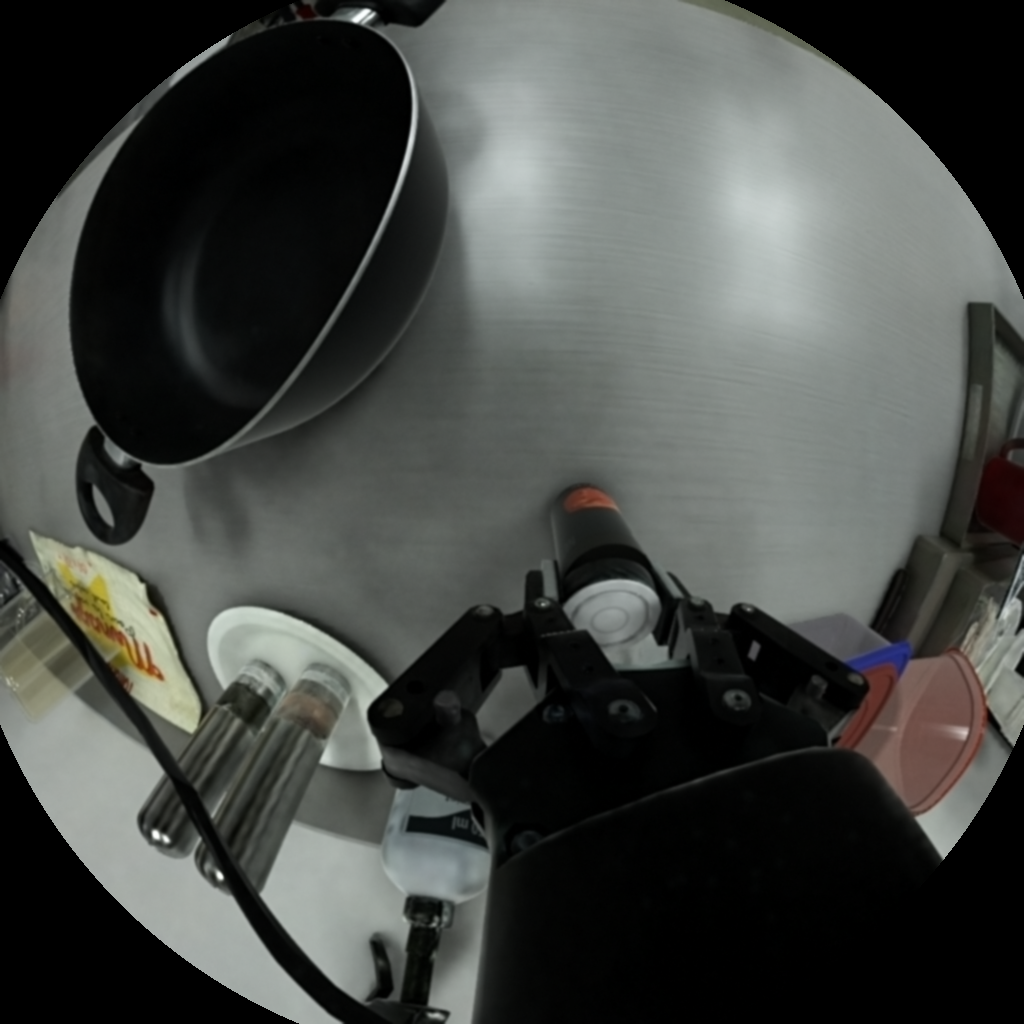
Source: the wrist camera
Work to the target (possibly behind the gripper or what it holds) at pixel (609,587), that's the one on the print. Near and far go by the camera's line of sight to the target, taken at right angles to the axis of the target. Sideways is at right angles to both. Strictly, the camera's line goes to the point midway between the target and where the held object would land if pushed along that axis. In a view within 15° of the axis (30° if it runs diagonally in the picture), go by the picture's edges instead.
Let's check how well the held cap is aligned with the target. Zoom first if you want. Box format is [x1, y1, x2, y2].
[530, 510, 710, 690]
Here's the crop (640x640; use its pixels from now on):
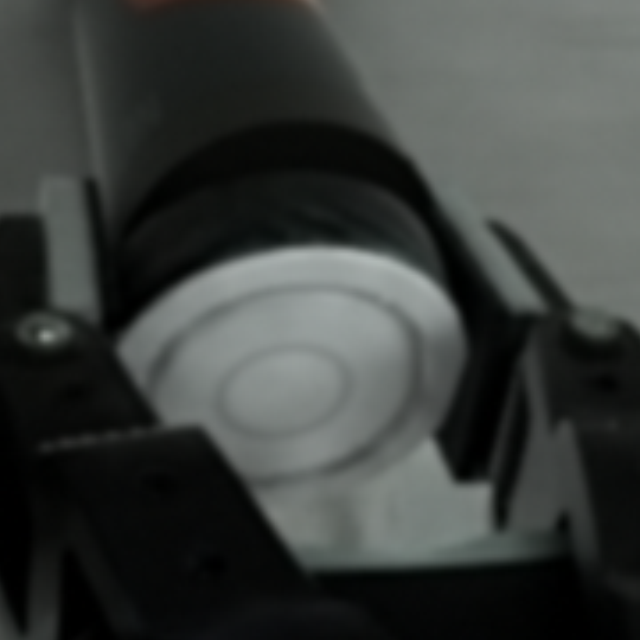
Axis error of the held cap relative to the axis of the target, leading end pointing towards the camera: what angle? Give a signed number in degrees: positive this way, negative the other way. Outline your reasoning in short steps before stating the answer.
If it were straight, the held cap would be seen about 35° from end-on
It's seen about 45° from end-on
Its tail end leans 45 - 35 = 10° farther from the camera, so its leading end points closer to the camera
=> +10
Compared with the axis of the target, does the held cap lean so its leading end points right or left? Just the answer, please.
Right
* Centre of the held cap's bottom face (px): (267, 311)
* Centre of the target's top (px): (282, 274)
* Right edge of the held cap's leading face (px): (437, 259)
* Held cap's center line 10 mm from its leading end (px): (280, 374)
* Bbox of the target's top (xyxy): [113, 119, 445, 411]
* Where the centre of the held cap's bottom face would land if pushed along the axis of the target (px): (257, 280)
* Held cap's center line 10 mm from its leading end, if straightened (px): (283, 361)
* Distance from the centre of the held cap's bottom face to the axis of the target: 3.0 mm
